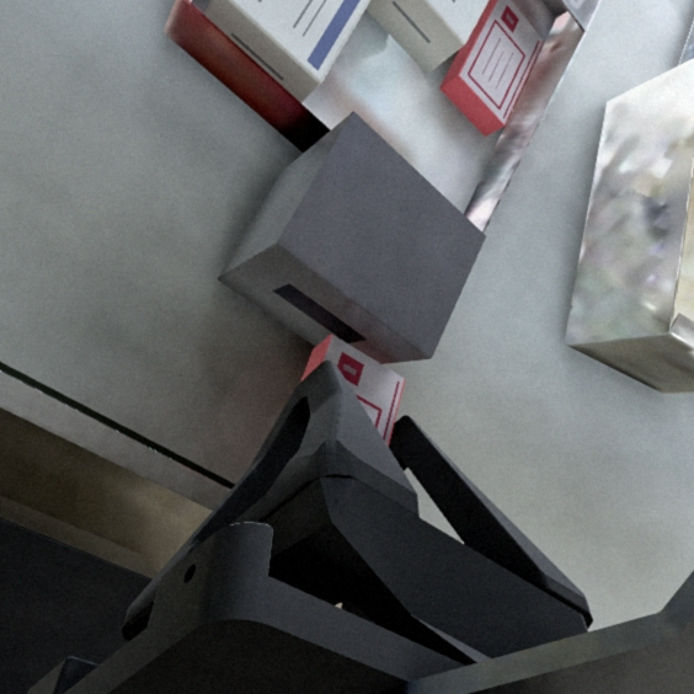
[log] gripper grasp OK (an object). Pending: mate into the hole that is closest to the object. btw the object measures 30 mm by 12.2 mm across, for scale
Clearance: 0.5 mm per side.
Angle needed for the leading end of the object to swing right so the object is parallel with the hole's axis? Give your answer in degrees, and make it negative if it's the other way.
6
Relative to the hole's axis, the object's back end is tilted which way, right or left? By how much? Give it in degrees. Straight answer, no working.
right, 6°
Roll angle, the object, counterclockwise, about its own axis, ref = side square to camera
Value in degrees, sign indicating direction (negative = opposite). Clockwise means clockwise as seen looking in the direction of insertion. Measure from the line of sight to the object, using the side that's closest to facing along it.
-23
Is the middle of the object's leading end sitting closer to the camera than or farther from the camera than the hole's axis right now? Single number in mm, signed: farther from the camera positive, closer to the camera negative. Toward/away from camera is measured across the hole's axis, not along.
10
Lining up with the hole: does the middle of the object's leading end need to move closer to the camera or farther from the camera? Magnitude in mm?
closer, 10 mm
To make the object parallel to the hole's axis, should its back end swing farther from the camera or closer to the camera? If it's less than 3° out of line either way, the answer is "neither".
farther
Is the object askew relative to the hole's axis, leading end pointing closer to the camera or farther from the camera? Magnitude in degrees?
farther, 17°
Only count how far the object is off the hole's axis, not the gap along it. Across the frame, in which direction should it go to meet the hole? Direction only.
left
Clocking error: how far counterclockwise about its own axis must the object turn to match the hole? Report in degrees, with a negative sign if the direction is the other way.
-7
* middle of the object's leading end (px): [359, 363]
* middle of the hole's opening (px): [320, 315]
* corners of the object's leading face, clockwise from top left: [313, 348], [330, 333], [405, 378], [385, 391]
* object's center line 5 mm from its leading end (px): [355, 375]
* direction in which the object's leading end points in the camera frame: [0.23, -0.80, 0.55]
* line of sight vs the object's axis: 56°
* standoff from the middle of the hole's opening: 5 mm
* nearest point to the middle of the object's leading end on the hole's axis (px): [313, 329]
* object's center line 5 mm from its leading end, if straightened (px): [353, 376]
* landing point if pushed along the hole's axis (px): [366, 350]
